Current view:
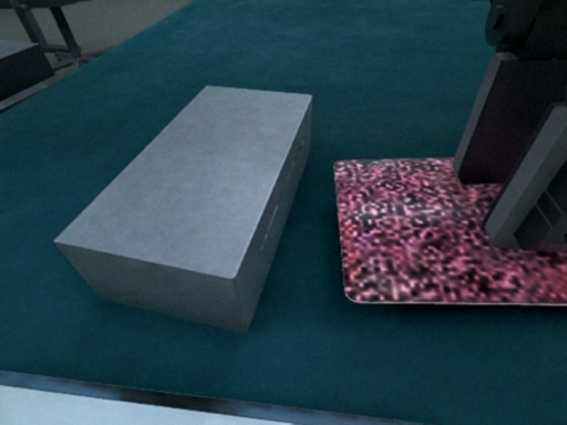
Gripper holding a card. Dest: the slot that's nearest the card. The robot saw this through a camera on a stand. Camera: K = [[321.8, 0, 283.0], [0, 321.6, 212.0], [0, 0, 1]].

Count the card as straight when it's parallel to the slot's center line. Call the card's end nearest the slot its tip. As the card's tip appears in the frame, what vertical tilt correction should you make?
Tip tilted up

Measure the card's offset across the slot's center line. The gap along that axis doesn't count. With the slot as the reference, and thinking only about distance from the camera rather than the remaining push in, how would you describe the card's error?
Closer to the camera than the target

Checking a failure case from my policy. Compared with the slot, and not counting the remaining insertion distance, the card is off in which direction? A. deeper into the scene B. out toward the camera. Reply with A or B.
B

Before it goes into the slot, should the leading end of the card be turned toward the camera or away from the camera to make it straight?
away

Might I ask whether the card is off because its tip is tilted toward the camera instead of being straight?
Yes

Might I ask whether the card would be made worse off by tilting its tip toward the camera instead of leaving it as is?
Yes

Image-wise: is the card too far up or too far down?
Too far down

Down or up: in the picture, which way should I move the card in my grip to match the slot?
up
